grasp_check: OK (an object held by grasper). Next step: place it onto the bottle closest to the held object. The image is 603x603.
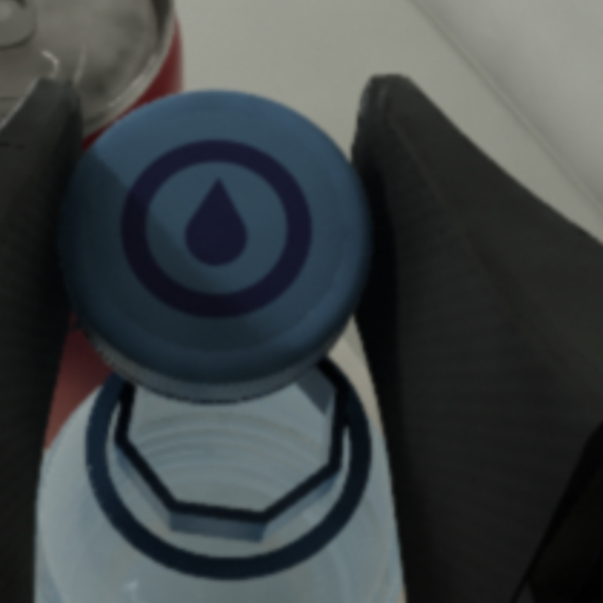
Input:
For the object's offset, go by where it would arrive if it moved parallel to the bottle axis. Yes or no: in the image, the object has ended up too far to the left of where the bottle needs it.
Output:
Yes
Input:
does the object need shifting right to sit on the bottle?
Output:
yes
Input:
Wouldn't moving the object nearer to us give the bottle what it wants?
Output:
Yes
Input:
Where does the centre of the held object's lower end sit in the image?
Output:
x=213, y=264
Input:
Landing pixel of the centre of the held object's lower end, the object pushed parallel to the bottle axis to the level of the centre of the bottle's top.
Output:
x=211, y=289
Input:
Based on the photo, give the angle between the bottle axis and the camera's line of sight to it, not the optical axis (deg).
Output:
19 degrees
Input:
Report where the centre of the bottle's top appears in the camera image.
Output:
x=232, y=413
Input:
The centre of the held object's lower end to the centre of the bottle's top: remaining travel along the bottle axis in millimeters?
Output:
6.3 mm
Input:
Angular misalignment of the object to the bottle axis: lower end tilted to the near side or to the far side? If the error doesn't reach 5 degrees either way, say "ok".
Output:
far side
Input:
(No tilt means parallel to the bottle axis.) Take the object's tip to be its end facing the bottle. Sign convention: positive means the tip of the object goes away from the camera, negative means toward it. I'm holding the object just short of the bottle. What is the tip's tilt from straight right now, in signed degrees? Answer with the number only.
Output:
11
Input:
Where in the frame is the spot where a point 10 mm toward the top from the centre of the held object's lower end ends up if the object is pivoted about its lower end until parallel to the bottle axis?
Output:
x=215, y=219
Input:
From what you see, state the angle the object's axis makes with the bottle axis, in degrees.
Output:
11 degrees
